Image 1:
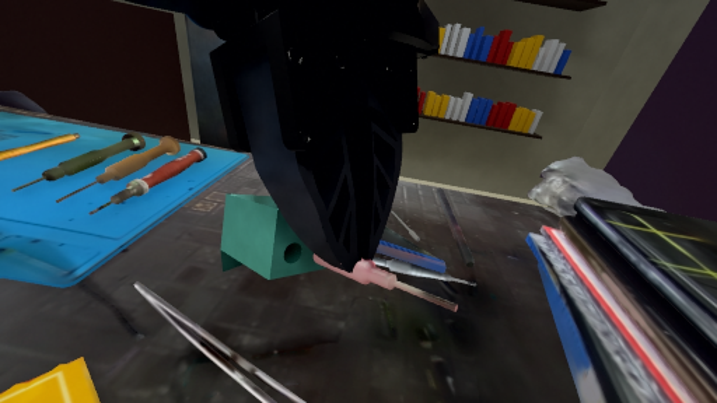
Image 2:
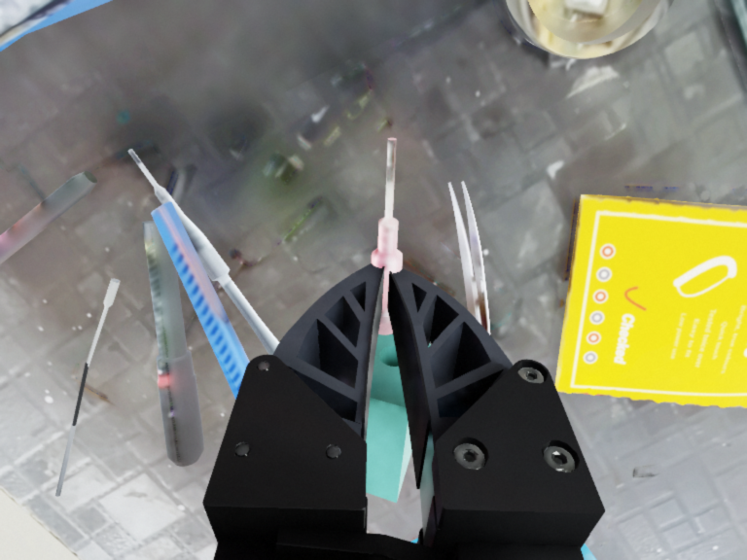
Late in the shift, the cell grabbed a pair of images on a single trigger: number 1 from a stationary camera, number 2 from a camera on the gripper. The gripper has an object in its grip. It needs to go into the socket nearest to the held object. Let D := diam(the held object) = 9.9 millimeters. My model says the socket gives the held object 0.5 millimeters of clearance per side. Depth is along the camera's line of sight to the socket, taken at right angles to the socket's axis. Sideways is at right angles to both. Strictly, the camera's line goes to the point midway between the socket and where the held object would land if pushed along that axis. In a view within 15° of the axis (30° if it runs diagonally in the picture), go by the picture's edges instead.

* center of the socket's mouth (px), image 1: [293, 253]
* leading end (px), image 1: [321, 253]
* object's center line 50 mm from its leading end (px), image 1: [414, 291]
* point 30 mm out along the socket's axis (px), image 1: [333, 271]
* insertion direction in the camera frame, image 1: [-0.74, -0.15, 0.65]
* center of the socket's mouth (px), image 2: [393, 356]
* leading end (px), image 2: [384, 325]
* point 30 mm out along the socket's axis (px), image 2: [399, 291]
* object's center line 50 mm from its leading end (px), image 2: [389, 191]
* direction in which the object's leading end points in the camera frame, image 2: [-0.02, 0.83, 0.55]
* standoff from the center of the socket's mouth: 17.3 mm
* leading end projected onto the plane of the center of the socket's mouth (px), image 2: [381, 361]
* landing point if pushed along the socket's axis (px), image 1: [299, 244]
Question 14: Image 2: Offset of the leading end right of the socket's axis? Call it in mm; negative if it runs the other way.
-4.4
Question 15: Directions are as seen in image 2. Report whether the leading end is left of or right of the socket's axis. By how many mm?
left, 4.4 mm
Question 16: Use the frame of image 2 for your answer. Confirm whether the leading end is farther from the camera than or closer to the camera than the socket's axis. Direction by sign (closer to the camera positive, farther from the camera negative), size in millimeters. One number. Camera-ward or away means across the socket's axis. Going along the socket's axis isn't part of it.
3.3
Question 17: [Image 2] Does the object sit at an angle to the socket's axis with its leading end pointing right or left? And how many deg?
right, 1.5°
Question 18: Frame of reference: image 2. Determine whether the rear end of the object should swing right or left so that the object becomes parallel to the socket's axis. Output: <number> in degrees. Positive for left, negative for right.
-1.5
